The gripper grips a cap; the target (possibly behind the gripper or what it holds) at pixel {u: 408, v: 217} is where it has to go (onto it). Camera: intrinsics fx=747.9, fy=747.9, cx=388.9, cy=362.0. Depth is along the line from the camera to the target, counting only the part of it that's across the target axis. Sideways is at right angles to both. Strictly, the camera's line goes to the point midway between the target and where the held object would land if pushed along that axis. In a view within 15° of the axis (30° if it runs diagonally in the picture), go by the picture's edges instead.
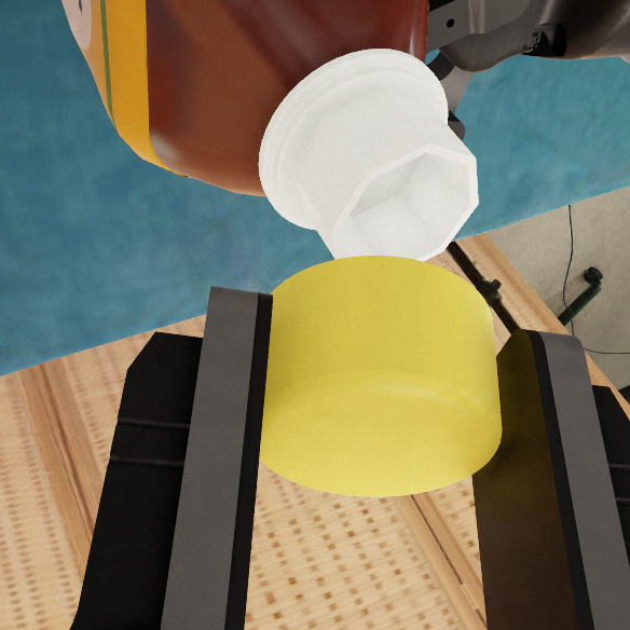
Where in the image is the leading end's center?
x=375, y=332
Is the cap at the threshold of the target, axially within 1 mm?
No
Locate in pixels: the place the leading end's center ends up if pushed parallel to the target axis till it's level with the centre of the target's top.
x=323, y=249
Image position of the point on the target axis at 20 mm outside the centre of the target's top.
x=478, y=312
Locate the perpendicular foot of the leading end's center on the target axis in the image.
x=465, y=295
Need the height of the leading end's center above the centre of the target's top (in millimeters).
16.7 mm
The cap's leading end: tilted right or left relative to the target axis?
Right
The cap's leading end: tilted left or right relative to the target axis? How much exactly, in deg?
Right, 25 deg
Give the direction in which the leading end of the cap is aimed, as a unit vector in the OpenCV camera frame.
[-0.01, -0.84, 0.55]
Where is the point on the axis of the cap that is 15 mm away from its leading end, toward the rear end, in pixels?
x=375, y=432
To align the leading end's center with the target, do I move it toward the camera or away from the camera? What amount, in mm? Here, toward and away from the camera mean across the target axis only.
Away, 5.3 mm
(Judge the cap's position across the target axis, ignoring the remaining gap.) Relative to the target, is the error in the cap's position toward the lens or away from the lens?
Toward the lens
